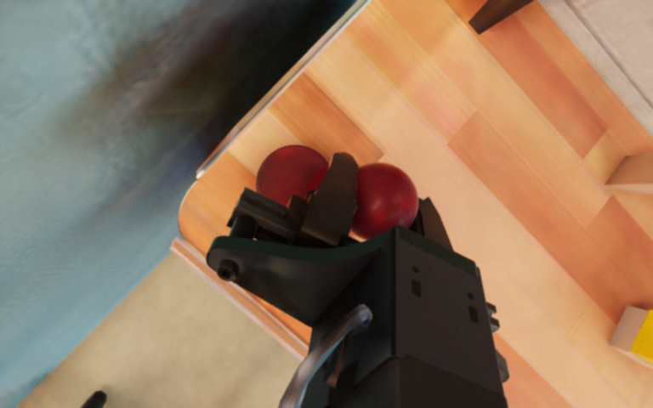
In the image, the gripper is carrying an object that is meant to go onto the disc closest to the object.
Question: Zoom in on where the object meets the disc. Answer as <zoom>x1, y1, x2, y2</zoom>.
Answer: <zoom>220, 60, 490, 330</zoom>
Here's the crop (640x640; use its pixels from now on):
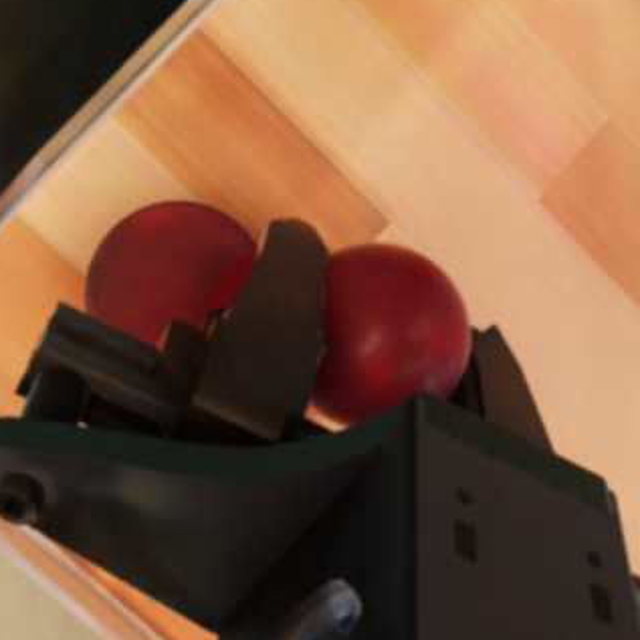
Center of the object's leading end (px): (287, 334)
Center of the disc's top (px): (181, 295)
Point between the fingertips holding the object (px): (364, 311)
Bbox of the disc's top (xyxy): [85, 200, 273, 388]
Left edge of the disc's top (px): (84, 294)
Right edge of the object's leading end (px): (373, 334)
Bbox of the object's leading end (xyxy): [198, 243, 373, 424]
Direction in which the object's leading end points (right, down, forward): [-0.23, -0.02, 0.97]
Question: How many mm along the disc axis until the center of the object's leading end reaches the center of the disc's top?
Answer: Hard to tell when looking along the axis: about 0 to 20 mm. A look from the side would settle it.
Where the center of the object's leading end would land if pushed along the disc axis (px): (286, 334)
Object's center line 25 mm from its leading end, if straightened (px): (322, 336)
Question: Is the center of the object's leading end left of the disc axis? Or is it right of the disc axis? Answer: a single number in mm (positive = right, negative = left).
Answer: 22.9
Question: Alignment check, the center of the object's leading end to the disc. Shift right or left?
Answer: Left
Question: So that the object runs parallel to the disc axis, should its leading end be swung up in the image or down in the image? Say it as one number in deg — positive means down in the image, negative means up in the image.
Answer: 0
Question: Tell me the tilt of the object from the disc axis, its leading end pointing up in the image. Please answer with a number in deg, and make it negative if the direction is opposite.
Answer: 0
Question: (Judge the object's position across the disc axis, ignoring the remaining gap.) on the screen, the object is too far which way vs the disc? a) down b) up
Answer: a
